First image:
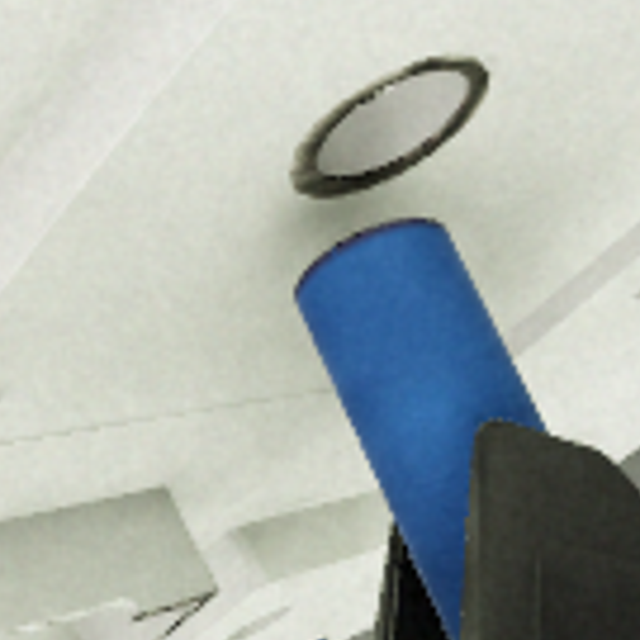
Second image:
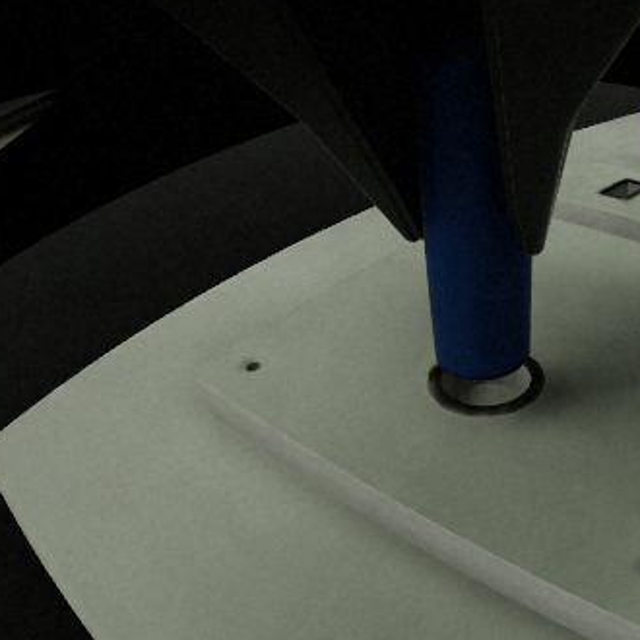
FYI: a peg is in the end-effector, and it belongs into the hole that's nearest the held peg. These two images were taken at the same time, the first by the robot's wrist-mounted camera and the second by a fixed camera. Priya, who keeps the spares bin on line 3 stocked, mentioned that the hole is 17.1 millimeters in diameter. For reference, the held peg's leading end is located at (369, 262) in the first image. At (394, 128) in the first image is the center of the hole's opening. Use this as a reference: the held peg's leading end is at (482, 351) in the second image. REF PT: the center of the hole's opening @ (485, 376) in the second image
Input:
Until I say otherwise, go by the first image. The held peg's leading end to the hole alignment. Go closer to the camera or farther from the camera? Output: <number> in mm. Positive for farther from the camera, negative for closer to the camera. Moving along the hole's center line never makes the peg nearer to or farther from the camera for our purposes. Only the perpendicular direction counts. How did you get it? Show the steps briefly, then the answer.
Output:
The first image: leading end at (369, 262), hole at (394, 128)
The second image: leading end at (482, 351), hole at (485, 376)
Let g be the gap along the axis, d the offset away from the first image's camera, and s the offset to the right in the first image
s ≈ -8.7 mm
In the first image it looks 9.4 mm out along the axis: 0.91 g + 0.42 d + 0.01 s = 9.4
In the second image it looks -0.4 mm across the axis (right is positive): 0.93 d - 0.36 s = -0.4
Solving: g = 12.2 mm, d = -3.8 mm
Final answer: +3.8
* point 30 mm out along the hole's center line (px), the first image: (551, 382)
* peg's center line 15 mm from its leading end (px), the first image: (436, 401)
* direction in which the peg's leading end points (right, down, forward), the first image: [-0.43, -0.85, 0.30]
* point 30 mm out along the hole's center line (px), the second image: (484, 228)
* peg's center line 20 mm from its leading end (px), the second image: (478, 244)
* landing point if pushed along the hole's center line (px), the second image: (484, 408)
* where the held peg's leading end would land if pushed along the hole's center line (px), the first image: (309, 160)

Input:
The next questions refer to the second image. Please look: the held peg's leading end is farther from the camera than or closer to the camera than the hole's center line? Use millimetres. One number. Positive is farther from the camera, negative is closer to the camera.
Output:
-9.4

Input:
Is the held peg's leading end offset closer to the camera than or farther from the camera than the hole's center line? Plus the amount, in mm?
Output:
9.4 mm closer

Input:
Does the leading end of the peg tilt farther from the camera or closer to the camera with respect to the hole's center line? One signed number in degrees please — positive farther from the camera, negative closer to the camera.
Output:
+5

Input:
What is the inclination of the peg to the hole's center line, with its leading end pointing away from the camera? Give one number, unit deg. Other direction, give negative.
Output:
+5

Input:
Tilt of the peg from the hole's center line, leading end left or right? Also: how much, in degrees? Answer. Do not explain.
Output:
1° right
